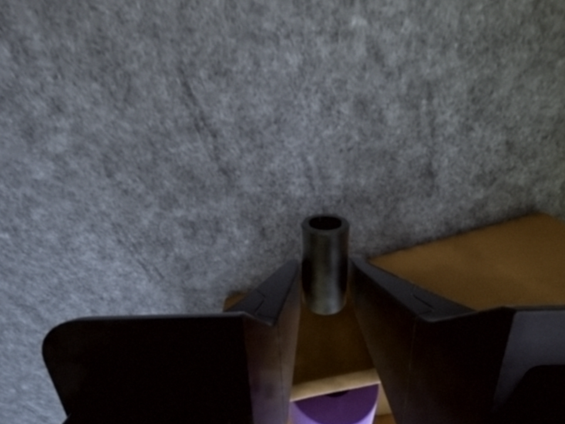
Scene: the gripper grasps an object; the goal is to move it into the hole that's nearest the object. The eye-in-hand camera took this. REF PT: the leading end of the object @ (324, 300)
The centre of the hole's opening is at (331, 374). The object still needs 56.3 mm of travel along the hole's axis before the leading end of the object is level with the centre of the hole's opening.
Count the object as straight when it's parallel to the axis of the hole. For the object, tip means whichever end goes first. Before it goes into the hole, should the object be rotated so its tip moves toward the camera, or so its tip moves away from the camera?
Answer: It should be rotated so its tip moves away from the camera.
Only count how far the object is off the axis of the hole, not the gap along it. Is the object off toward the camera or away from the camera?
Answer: toward the camera
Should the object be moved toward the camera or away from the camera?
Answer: away from the camera
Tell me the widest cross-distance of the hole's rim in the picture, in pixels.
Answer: 44 px
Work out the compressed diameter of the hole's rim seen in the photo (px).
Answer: 39 px
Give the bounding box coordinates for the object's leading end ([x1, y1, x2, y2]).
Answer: [302, 286, 345, 315]
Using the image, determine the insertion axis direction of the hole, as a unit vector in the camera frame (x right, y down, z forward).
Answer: [0.03, 0.87, 0.49]
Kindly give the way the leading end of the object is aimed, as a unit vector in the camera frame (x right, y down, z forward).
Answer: [0.04, 0.91, 0.41]
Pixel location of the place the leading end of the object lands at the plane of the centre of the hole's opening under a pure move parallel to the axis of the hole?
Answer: (320, 377)
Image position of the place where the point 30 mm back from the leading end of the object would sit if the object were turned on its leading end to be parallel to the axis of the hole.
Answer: (326, 240)
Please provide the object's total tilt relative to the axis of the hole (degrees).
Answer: 5°
